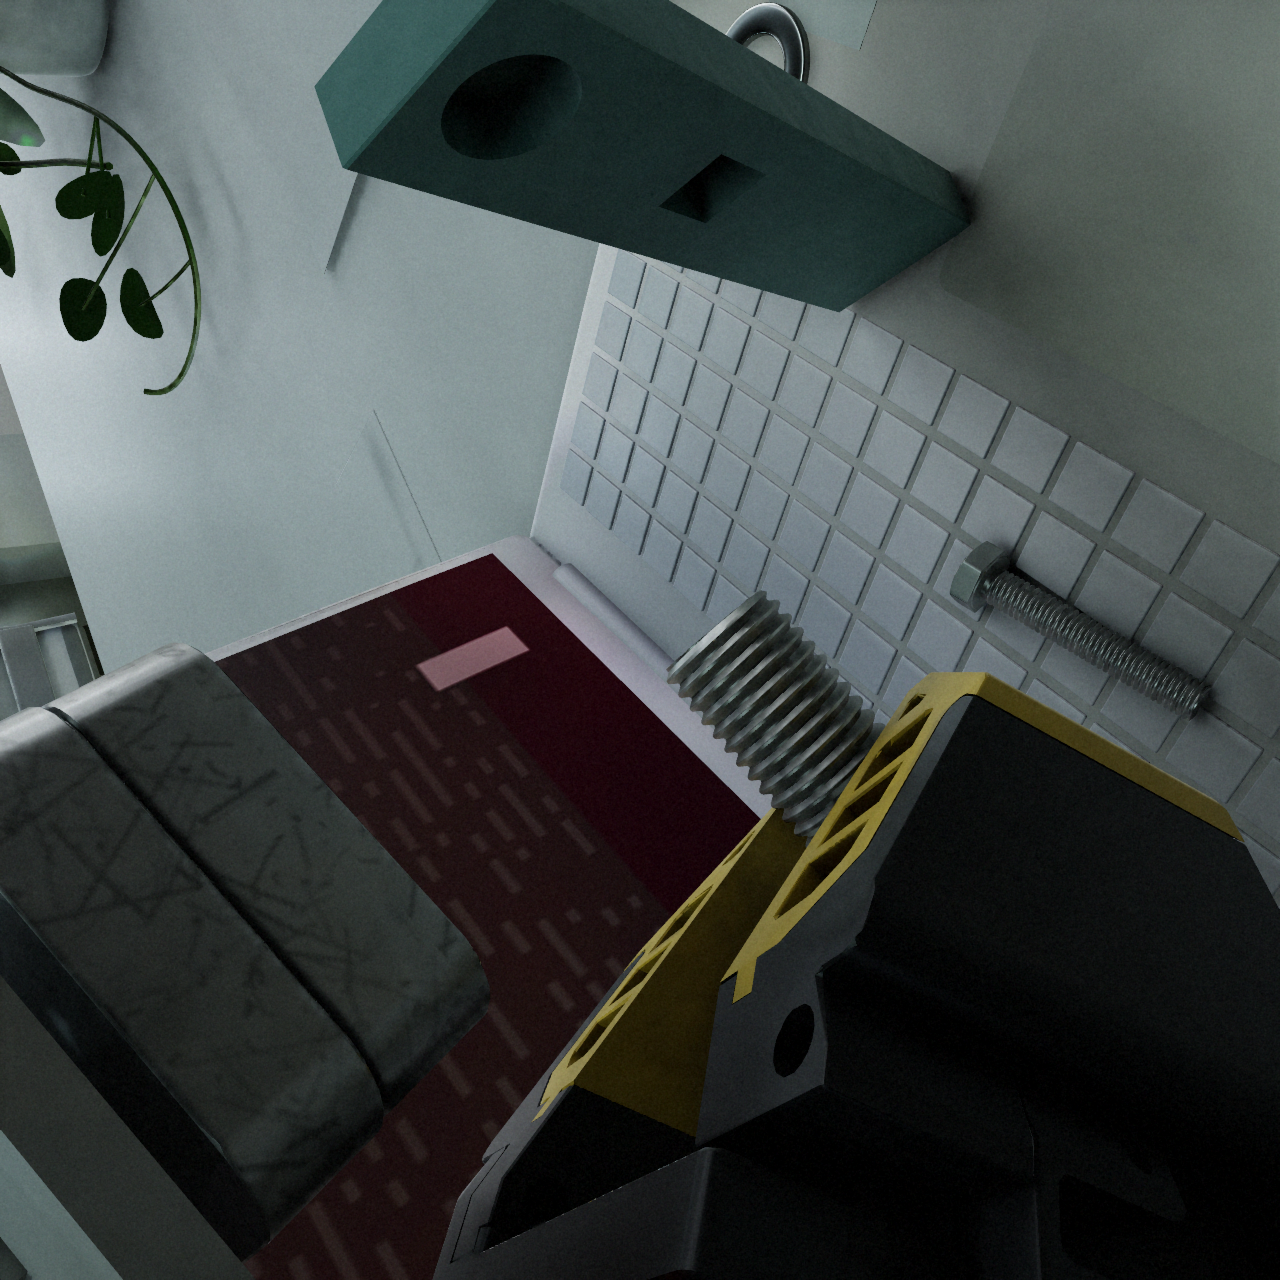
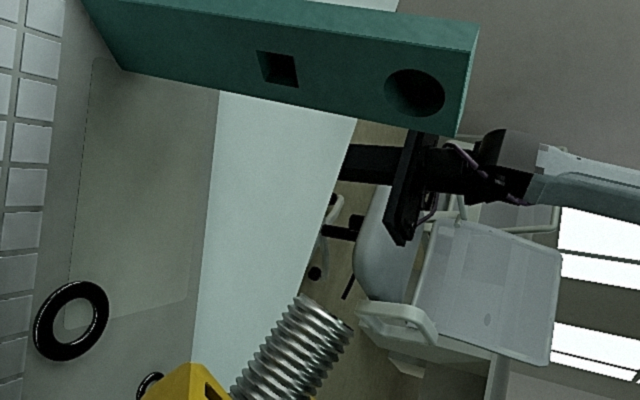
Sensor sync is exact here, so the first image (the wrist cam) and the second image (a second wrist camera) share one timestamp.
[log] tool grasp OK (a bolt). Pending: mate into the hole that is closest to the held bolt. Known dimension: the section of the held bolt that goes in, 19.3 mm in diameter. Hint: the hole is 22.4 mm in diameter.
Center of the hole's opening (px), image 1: (512, 110)
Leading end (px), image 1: (710, 630)
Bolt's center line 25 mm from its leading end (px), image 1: (827, 767)
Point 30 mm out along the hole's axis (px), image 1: (577, 283)
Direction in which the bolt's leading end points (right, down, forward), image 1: [-0.64, -0.76, 0.05]
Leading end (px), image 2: (328, 311)
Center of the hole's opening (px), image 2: (413, 94)
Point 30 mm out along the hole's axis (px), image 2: (389, 156)
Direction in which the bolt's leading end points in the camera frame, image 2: [0.58, -0.79, 0.20]
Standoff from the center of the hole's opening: 85.4 mm
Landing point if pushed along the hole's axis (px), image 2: (413, 95)
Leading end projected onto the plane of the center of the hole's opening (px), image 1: (514, 107)

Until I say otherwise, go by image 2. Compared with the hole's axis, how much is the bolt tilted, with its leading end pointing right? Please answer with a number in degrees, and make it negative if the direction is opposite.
13.0

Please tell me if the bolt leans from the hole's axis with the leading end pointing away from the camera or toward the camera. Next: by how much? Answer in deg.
Toward, 16.3°

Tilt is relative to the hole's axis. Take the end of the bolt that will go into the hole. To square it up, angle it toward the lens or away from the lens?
Away from the lens

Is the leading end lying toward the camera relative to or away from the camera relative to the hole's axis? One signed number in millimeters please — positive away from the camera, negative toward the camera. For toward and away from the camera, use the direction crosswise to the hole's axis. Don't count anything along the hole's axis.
0.6
